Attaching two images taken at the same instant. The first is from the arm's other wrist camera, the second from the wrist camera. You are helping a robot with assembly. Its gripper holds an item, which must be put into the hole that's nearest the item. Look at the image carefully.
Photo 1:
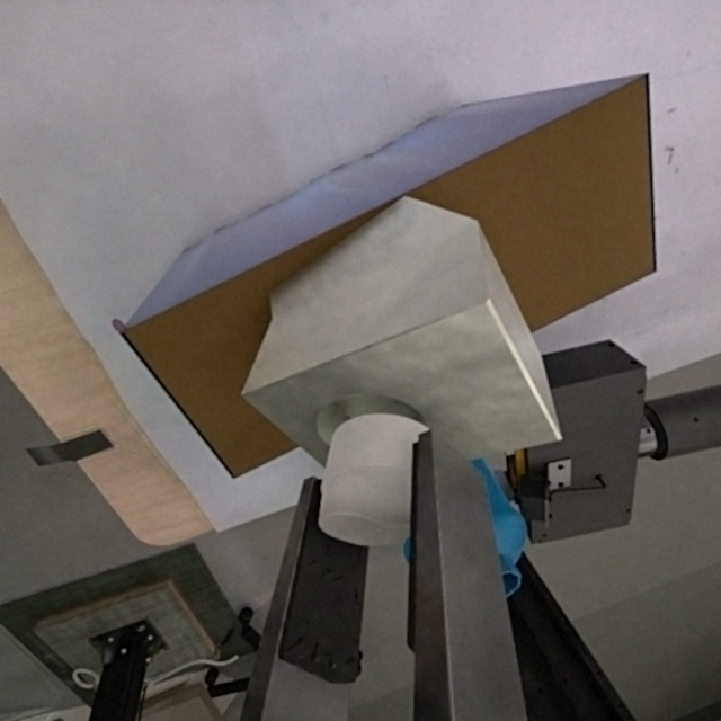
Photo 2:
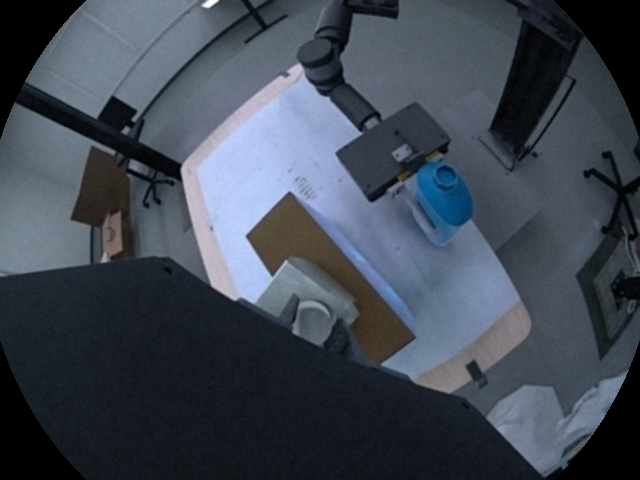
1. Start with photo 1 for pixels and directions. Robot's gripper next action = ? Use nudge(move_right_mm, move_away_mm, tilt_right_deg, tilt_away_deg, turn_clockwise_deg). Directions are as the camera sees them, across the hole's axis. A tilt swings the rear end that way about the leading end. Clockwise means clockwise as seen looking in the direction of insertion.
nudge(-4.4, 2.8, 0, 1, 0)
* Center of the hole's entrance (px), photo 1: (372, 431)
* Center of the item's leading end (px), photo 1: (385, 448)
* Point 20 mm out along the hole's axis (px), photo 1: (365, 490)
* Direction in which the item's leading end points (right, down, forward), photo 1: [0.12, -0.69, 0.71]
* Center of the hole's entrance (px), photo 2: (315, 320)
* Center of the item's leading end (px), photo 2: (310, 319)
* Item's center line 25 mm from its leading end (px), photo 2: (309, 332)
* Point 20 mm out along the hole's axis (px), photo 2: (315, 329)
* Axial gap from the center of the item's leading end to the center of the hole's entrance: 8 mm
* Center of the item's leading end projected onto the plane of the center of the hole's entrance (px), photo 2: (310, 316)
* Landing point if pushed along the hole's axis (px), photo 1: (387, 427)
